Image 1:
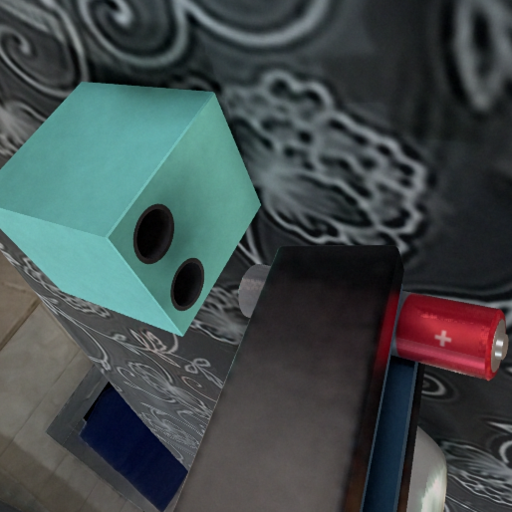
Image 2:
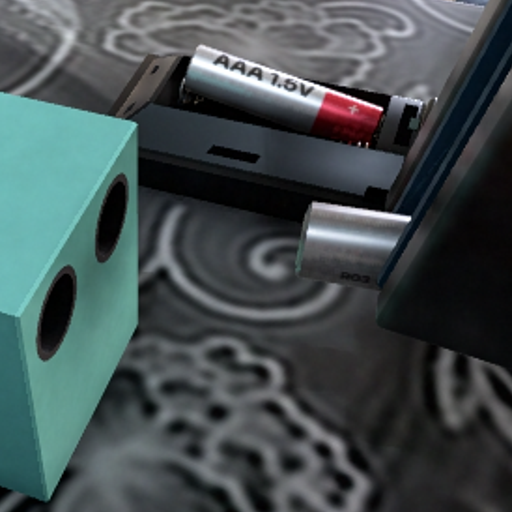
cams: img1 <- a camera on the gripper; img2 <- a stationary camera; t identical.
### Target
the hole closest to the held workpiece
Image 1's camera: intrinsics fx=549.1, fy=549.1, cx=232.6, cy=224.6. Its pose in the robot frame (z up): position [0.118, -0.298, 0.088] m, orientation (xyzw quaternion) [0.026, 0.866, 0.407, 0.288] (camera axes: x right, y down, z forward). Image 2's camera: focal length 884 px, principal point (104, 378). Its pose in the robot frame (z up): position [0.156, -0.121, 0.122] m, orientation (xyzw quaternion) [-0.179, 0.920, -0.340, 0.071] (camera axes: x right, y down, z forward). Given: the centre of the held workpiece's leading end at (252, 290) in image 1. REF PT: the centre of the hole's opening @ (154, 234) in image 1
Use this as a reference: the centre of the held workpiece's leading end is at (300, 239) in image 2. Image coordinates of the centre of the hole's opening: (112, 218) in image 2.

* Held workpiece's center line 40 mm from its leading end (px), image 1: (473, 340)
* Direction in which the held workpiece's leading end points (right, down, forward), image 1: [-0.79, -0.11, 0.61]
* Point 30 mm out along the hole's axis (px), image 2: (309, 269)
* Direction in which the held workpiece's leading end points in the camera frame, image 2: [-0.97, -0.19, 0.18]
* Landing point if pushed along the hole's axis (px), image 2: (108, 191)
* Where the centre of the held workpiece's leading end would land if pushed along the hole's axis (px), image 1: (142, 257)

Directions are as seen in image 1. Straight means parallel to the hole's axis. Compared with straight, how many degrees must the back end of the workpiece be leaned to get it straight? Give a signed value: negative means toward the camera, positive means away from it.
+6°

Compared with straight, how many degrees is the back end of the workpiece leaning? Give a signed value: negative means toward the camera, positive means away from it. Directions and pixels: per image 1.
-6°

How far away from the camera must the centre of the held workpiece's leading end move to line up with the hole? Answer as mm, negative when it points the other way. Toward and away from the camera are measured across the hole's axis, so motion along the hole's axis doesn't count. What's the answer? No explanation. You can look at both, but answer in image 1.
1.9

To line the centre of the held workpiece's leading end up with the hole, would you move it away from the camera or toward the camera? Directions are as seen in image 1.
Away

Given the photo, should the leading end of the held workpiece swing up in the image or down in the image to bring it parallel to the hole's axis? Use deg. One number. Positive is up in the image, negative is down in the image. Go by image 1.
3

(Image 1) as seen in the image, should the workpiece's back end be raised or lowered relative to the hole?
it should be lowered.

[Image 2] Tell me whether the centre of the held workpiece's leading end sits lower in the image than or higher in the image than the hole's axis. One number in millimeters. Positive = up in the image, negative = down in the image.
3.6

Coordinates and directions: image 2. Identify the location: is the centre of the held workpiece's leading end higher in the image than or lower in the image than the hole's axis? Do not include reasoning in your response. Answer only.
Higher
